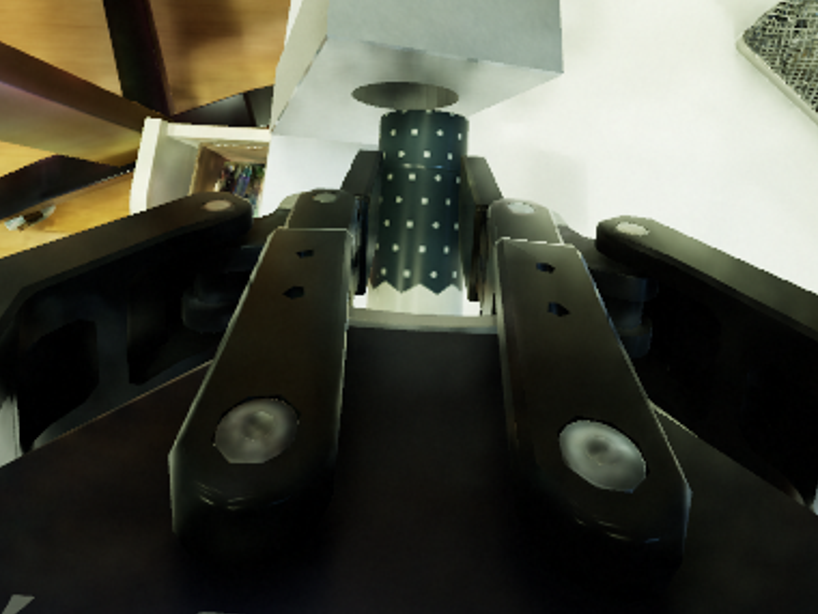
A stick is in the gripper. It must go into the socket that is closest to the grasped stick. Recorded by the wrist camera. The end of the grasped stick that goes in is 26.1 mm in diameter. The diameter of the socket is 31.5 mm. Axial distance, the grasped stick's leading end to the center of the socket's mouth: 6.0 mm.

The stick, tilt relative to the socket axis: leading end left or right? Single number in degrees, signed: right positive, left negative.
+1
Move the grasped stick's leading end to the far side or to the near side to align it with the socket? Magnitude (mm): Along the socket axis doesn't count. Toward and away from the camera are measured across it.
Can't tell exactly from this view: probably between 8 mm to the near side and 2 mm to the far side. I'd look again from closer, or from another side.
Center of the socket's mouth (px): (405, 97)
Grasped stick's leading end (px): (424, 118)
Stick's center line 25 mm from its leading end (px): (421, 206)
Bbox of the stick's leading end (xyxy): [380, 108, 469, 127]
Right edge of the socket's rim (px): (459, 99)
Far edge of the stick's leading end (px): (423, 127)
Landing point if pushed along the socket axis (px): (425, 98)
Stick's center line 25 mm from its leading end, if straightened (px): (422, 206)
